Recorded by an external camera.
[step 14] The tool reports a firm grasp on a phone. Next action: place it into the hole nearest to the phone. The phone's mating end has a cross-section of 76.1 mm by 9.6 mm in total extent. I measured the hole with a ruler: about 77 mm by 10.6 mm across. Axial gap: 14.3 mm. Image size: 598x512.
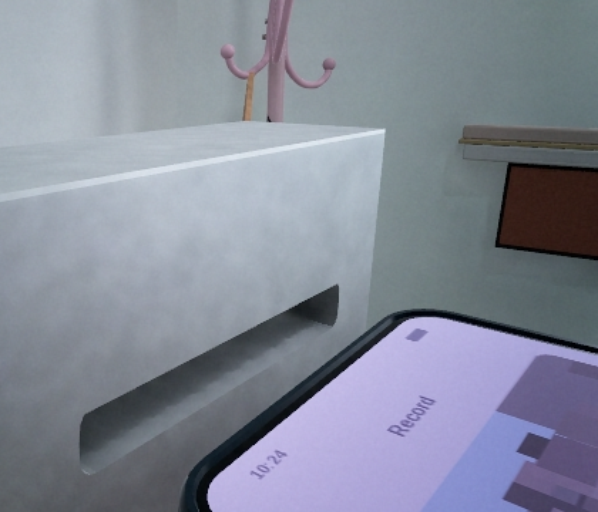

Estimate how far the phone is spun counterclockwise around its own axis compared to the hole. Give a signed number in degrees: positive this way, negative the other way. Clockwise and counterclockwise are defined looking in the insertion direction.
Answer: 5
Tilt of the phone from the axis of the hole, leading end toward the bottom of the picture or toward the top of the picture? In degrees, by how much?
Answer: 0°
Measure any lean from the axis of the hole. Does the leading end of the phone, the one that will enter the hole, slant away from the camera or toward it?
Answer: away
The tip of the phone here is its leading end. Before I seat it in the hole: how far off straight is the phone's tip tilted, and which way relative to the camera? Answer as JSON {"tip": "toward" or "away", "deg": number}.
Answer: {"tip": "away", "deg": 2}
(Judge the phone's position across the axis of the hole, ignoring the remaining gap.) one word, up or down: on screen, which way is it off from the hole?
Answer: down
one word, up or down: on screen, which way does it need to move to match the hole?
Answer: up
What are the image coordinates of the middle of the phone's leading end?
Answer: (303, 396)
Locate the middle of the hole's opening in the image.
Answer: (239, 360)
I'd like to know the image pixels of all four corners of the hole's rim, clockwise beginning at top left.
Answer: (77, 417), (340, 282), (336, 325), (81, 482)
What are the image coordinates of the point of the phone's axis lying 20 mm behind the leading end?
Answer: (421, 442)
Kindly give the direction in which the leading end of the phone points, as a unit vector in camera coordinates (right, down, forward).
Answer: [-0.71, -0.18, 0.68]
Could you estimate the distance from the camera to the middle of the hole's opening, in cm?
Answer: 11.6 cm
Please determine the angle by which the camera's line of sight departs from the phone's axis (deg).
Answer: 63°
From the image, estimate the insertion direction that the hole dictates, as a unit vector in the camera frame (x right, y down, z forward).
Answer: [-0.73, -0.19, 0.66]
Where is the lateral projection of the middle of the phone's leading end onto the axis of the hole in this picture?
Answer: (308, 385)
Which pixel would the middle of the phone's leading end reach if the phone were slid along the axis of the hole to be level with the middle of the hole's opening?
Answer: (234, 370)
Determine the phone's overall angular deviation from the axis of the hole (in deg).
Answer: 2°
